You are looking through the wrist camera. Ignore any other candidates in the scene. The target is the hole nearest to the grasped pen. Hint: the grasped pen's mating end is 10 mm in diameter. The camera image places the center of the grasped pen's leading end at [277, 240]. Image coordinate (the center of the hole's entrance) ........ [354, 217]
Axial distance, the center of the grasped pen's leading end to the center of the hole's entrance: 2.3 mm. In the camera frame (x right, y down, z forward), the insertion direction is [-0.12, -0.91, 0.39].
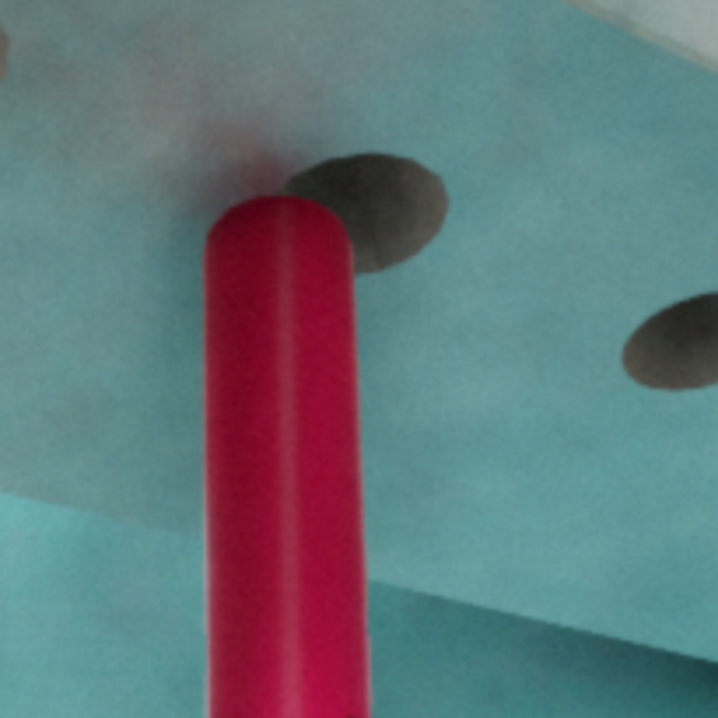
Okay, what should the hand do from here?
Swing the grasped pen's tail end 6° to the right, pivoting on its leading end. Shift the grasped pen 5.4 mm to the right and 2.2 mm away from the viewer. Then guide it straight in.
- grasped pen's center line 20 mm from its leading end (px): [283, 499]
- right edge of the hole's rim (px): [449, 200]
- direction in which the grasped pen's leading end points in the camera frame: [-0.02, -0.92, 0.40]
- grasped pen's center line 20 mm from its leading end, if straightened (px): [318, 498]
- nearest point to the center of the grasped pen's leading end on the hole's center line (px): [359, 245]
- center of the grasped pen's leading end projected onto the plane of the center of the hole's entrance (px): [272, 212]
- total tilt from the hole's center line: 6°
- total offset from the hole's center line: 5.8 mm
